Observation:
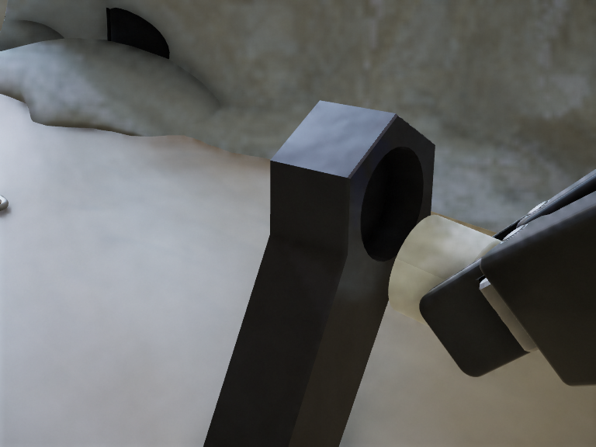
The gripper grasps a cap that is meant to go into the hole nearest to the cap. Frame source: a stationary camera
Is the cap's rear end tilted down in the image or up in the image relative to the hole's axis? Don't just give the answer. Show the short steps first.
Leading end at [418, 263]
10 mm back along its center line: [452, 279]
If it were straight, that would be at [453, 273]
The difference has a component of 5.5 px down in the image
At about 4.12 px/mm, that's 5.5 / 4.12 = 1.3 mm
Its rear end leans asin(1.3 / 10) = 7° that way, so its leading end points up in the image
Answer: down
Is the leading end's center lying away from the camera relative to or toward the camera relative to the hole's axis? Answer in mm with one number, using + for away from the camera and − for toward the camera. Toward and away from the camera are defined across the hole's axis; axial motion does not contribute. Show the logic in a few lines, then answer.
Leading end at [418, 263], hole at [393, 204]
Gap along the axis ≈ 9.9 mm
Pushed straight in, it lands at [384, 254]
Its miss has a component of 3.9 px away from the camera
Scale that way ≈ 1.93 px/mm
Offset = 3.9 / 1.93 = 2.0 mm
Answer: +2.0
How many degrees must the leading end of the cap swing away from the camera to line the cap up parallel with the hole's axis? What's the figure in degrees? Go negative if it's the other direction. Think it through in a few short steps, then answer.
Leading end at [418, 263]
10 mm back along its center line: [452, 279]
If it were straight, that would be at [453, 273]
The difference has a component of 0.7 px away from the camera
At about 1.75 px/mm, that's 0.7 / 1.75 = 0.4 mm
Its rear end leans asin(0.4 / 10) = 2° that way, so its leading end points toward the camera
Answer: +2
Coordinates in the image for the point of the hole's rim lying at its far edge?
[419, 212]
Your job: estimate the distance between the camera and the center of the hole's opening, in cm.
23.1 cm
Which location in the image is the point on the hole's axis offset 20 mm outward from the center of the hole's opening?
[464, 221]
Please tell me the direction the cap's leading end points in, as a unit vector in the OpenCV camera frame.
[-0.77, -0.35, 0.53]
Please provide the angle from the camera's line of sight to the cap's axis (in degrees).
66 deg
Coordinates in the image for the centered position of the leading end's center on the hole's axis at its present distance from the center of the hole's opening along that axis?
[427, 212]
